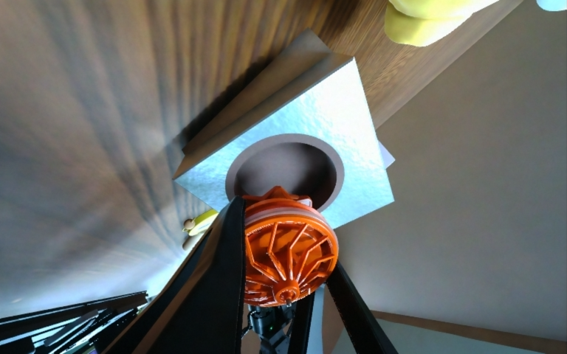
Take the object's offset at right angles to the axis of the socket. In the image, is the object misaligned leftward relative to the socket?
Yes
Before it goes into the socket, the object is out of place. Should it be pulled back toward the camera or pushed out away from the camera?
Pulled back
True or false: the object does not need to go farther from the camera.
True
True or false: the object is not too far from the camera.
False
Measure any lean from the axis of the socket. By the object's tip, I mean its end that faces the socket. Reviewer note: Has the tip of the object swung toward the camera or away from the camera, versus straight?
The tip has swung 14° away from the camera.
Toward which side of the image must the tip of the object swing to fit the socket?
Right
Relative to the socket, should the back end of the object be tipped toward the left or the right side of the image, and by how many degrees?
Toward the left side, 5 degrees
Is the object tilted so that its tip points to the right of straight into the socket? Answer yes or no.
no
